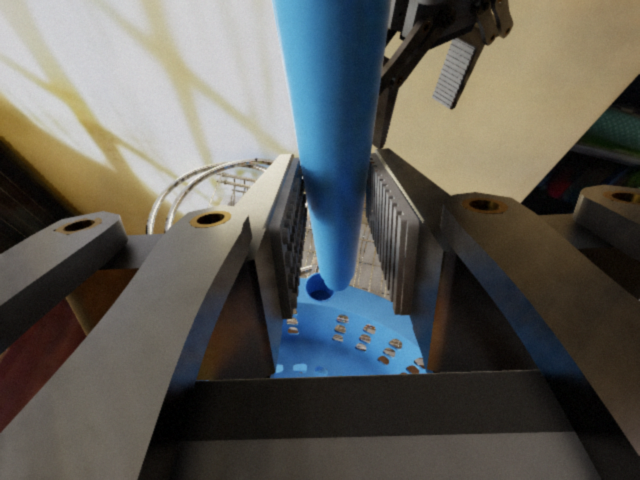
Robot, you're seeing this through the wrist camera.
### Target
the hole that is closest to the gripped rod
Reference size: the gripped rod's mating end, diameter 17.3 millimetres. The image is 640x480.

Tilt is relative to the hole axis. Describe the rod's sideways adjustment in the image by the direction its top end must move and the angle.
Right, 4°

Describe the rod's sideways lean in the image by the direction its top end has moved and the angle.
Left, 4°

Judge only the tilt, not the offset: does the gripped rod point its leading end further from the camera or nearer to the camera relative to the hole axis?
Further

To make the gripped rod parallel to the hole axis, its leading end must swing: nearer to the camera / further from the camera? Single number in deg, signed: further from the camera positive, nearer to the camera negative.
-8
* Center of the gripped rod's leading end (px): (337, 278)
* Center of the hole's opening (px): (320, 286)
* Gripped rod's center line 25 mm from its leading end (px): (337, 264)
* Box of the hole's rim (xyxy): [306, 274, 334, 300]
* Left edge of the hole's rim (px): (306, 285)
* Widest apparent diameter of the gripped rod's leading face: 27 px
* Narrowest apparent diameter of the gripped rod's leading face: 25 px
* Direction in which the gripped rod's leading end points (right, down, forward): [0.06, 0.43, 0.90]
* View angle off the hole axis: 25°
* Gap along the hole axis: 13 mm
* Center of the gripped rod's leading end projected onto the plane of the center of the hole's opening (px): (335, 287)
